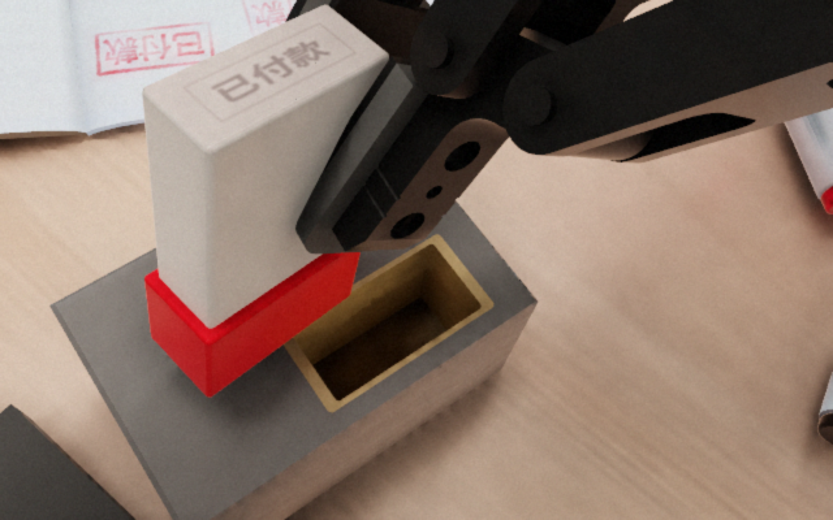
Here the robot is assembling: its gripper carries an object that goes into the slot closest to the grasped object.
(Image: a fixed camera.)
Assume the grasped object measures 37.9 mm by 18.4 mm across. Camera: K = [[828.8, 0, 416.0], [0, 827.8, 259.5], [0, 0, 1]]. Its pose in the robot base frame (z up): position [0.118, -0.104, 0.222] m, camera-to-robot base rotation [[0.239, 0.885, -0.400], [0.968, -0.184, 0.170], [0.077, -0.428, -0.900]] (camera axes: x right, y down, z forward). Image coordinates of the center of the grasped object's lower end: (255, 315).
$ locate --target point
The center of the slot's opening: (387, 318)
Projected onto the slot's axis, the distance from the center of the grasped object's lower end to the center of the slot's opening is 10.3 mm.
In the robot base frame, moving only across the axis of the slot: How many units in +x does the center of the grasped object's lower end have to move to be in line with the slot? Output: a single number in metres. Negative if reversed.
+0.0027
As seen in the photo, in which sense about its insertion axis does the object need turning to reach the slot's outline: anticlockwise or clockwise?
clockwise
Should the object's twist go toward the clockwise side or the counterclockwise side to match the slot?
clockwise
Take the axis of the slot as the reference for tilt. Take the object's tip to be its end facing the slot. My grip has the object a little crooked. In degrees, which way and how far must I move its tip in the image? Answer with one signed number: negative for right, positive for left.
-8°
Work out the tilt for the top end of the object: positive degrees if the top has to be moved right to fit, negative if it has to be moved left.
-8°
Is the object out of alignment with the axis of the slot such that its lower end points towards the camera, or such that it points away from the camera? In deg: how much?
10 degrees towards
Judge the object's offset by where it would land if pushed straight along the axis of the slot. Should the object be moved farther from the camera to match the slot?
Yes
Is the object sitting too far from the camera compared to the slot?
No
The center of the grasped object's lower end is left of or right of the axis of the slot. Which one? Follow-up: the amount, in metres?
0.0279 m left
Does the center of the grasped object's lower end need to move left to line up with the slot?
No
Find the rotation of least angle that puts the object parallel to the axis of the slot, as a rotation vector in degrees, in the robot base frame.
[9, 9, 0]
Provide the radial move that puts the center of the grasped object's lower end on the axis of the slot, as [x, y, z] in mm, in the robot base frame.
[2.7, 27.8, 0.0]
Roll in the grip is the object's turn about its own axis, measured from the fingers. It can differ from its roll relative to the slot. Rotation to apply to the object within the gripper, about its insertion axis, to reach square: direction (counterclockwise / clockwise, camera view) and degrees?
clockwise, 16°
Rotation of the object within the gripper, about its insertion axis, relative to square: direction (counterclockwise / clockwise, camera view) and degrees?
counterclockwise, 16°
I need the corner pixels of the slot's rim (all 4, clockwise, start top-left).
(288, 330), (432, 242), (482, 307), (337, 402)
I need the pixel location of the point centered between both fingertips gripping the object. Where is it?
(330, 167)
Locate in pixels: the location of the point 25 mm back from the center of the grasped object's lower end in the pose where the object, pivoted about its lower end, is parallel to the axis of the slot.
(241, 263)
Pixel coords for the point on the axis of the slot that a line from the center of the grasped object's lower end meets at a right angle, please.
(389, 300)
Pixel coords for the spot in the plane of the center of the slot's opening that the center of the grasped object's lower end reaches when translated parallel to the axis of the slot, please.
(259, 332)
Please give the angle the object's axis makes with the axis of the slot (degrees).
13
